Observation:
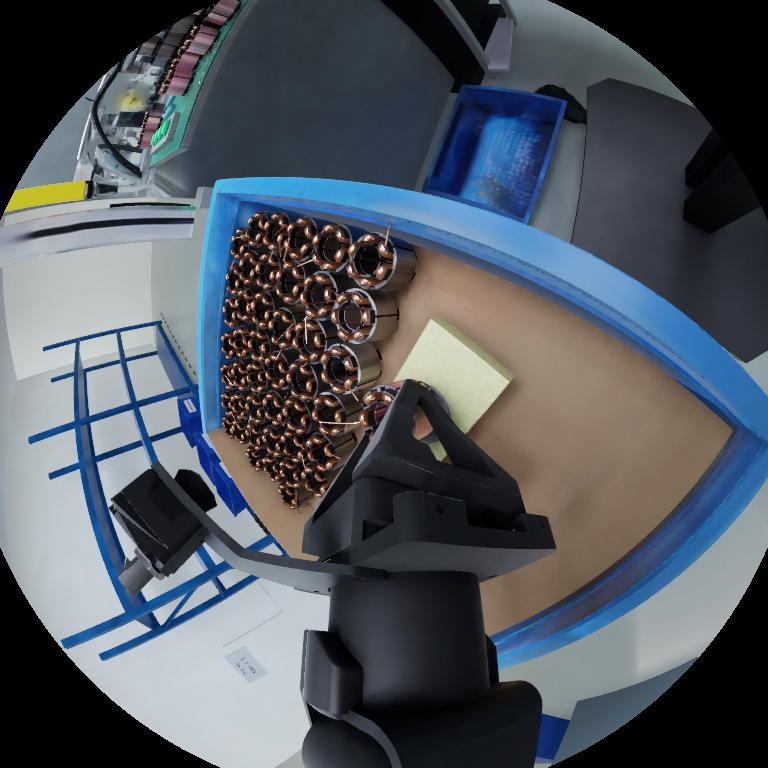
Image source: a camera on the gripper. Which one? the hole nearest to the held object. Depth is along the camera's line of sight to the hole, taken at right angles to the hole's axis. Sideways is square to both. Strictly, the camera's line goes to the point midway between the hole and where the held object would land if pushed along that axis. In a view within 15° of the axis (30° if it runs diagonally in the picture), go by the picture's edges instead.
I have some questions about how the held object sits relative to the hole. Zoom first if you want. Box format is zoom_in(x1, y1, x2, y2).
zoom_in(360, 350, 480, 470)
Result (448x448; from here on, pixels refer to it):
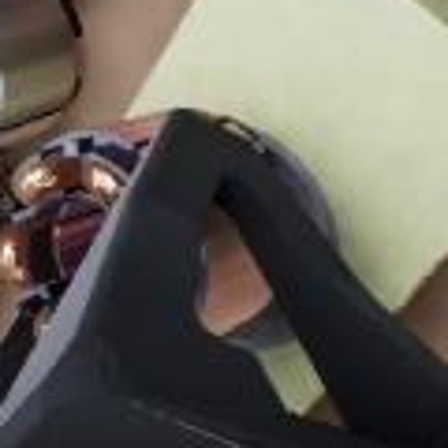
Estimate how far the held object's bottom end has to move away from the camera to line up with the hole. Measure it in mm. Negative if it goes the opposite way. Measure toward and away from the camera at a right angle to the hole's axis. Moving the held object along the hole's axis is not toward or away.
4.8
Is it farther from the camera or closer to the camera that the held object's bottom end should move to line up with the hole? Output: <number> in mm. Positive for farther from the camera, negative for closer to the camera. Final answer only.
4.8
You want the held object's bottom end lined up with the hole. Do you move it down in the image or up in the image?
Down
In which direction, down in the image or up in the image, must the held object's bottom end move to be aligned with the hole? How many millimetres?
Down, 5.4 mm
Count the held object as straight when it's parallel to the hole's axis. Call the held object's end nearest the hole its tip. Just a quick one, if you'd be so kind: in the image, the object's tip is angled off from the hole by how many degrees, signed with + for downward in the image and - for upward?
+6°
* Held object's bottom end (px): x=209, y=213
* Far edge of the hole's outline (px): x=154, y=284
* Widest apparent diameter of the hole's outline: 221 px
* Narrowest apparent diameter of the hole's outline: 180 px
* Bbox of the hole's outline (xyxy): [134, 131, 329, 340]
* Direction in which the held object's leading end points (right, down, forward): [0.64, -0.15, 0.75]
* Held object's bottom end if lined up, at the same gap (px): x=206, y=252
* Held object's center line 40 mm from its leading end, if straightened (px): x=65, y=300
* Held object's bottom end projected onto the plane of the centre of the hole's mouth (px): x=229, y=200
